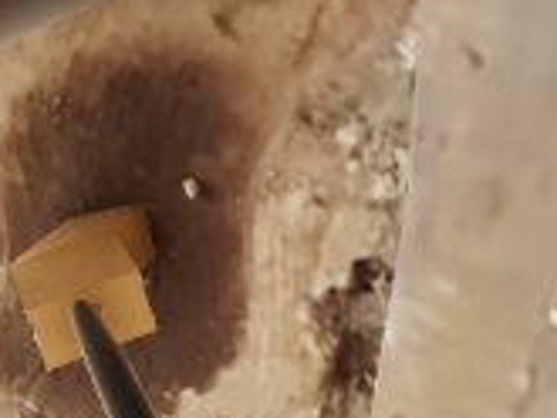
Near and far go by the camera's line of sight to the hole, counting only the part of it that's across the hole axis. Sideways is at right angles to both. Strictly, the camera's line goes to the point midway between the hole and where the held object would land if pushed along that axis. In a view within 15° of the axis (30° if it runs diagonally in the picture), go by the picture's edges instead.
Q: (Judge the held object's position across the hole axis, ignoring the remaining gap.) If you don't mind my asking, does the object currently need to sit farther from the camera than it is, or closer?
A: farther

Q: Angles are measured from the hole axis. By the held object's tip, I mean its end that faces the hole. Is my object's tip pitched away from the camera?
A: No.

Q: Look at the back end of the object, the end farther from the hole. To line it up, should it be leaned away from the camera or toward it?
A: Toward it

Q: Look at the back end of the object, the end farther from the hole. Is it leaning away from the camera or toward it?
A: Away
